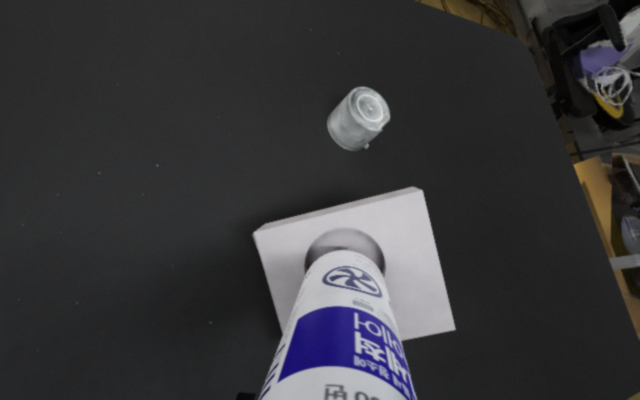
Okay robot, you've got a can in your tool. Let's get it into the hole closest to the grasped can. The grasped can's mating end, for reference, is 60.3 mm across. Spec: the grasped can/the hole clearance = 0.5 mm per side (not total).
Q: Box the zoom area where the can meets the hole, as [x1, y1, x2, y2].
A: [180, 130, 450, 400]
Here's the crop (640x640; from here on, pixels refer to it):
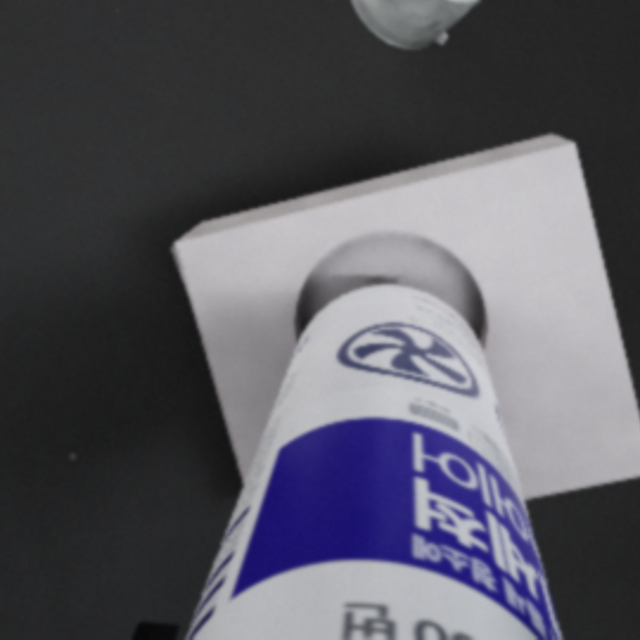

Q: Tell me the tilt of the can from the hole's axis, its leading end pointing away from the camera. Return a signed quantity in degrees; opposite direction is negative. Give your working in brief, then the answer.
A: Leading end at (389, 373)
50 mm back along its center line: (385, 449)
If it were straight, that would be at (386, 447)
The difference has a component of 1.9 px away from the camera
At about 3.75 px/mm, that's 1.9 / 3.75 = 0.5 mm
Its tail end leans asin(0.5 / 50) = 1° that way, so its leading end points towards the camera
Final answer: -1

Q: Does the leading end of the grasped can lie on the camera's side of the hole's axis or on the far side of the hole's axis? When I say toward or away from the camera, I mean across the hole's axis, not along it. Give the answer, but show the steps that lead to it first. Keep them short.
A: Leading end at (389, 373), hole at (390, 325)
Gap along the axis ≈ 3.7 mm
Pushed straight in, it lands at (389, 368)
Its miss has a component of 42.9 px away from the camera
Scale that way ≈ 3.02 px/mm
Offset = 42.9 / 3.02 = 14.2 mm
Final answer: Far side
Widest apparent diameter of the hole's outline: 193 px
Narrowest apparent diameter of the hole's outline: 185 px
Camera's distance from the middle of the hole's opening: 25.7 cm
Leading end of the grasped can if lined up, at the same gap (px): (390, 329)
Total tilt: 1°
